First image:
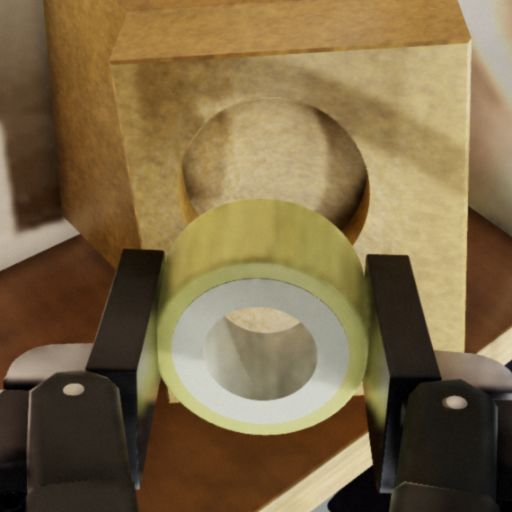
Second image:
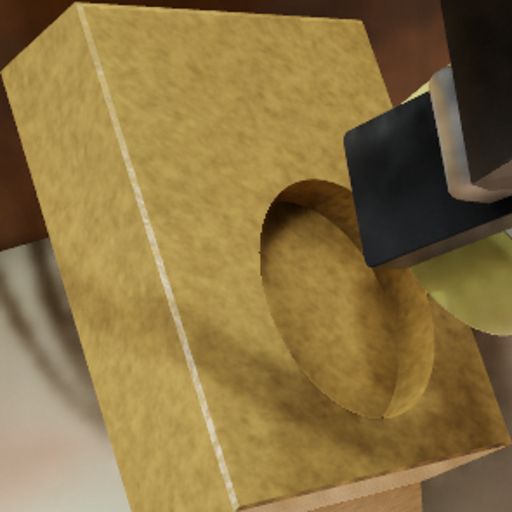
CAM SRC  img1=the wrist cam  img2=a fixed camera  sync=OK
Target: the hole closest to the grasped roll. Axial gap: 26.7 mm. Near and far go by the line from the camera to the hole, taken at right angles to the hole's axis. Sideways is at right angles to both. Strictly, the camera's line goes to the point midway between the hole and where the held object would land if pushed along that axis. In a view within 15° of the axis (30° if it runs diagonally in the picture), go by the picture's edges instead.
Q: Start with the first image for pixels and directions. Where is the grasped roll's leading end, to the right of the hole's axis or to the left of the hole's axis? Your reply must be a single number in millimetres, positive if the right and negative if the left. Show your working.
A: Leading end at [264, 288], hole at [273, 195]
Gap along the axis ≈ 26.7 mm
Pushed straight in, it lands at [268, 206]
Its miss has a component of 4.1 px to the left
Scale that way ≈ 5.01 px/mm
Offset = 4.1 / 5.01 = 0.8 mm
So: -0.8
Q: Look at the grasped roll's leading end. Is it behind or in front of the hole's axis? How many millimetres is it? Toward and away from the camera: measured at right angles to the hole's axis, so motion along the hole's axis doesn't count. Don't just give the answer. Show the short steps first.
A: The first image: leading end at [264, 288], hole at [273, 195]
The second image: leading end at [458, 220], hole at [350, 296]
Let g be the gap along the axis, d the offset away from the first image's camera, and s the offset to the right in the first image
s ≈ -0.8 mm
In the first image it looks 16.5 mm out along the axis: 0.53 g + 0.85 d = 16.5
In the second image it looks -2.2 mm across the axis (down is positive): -0.92 d - 0.38 s = -2.2
Solving: g = 26.8 mm, d = 2.7 mm
So: 2.7 mm behind
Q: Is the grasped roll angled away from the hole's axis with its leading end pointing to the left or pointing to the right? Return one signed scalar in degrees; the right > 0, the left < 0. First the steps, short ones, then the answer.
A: Leading end at [264, 288]
10 mm back along its center line: [262, 328]
If it were straight, that would be at [262, 324]
The difference has a component of 0.5 px to the right
At about 5.91 px/mm, that's 0.5 / 5.91 = 0.1 mm
Its back end leans asin(0.1 / 10) = 1° that way, so its leading end points to the left
So: -1
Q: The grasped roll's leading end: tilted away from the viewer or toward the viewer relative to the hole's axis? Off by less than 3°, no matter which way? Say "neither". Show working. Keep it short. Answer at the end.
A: Leading end at [264, 288]
10 mm back along its center line: [262, 328]
If it were straight, that would be at [262, 324]
The difference has a component of 3.8 px away from the viewer
At about 4.61 px/mm, that's 3.8 / 4.61 = 0.8 mm
Its back end leans asin(0.8 / 10) = 5° that way, so its leading end points toward the viewer
So: Toward
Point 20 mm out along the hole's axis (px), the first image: [270, 254]
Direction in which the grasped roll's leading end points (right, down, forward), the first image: [0.02, -0.58, 0.82]
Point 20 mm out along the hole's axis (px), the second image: [430, 251]
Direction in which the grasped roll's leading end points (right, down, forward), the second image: [-0.61, 0.45, 0.65]
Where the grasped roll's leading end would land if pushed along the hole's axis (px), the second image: [350, 281]
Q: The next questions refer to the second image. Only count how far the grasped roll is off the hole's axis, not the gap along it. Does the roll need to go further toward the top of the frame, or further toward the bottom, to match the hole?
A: Further toward the bottom
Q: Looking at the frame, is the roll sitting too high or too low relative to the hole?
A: Too high
